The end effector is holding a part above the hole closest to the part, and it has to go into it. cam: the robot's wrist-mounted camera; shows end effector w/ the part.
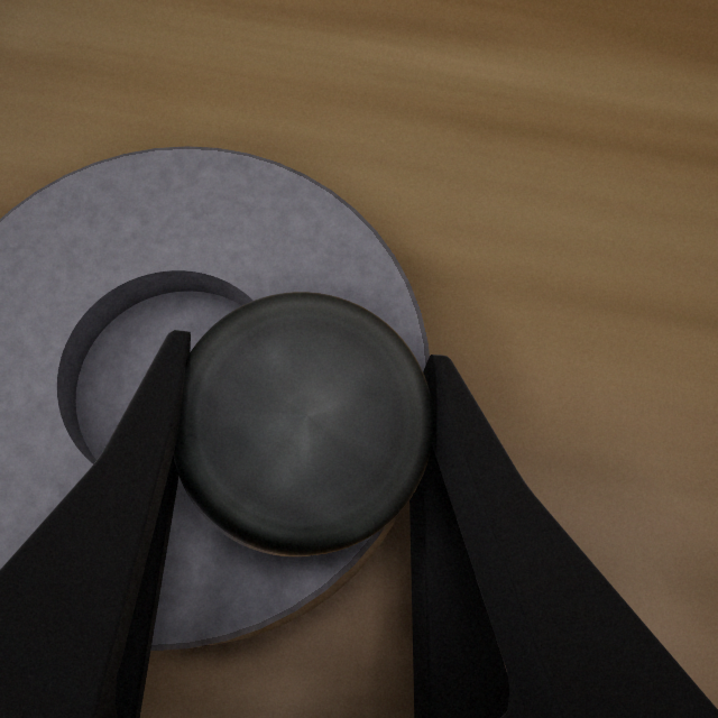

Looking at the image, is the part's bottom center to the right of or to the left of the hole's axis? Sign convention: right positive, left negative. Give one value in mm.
25
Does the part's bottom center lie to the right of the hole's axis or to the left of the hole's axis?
right
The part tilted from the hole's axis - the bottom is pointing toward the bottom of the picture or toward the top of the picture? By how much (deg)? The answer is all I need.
up, 4 degrees
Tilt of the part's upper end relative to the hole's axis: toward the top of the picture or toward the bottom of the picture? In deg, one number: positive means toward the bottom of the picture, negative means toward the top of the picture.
4
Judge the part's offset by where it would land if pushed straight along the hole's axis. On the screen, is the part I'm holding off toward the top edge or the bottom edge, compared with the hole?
bottom
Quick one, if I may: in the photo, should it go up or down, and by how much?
Up, 13 mm
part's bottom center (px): (296, 431)
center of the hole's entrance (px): (170, 375)
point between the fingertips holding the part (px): (308, 362)
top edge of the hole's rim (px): (177, 270)
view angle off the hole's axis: 20 degrees
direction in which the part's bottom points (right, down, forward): [-0.16, 0.22, 0.96]
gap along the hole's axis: 11 mm
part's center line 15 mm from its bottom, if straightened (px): (288, 411)
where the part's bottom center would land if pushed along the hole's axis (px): (301, 444)
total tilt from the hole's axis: 11 degrees
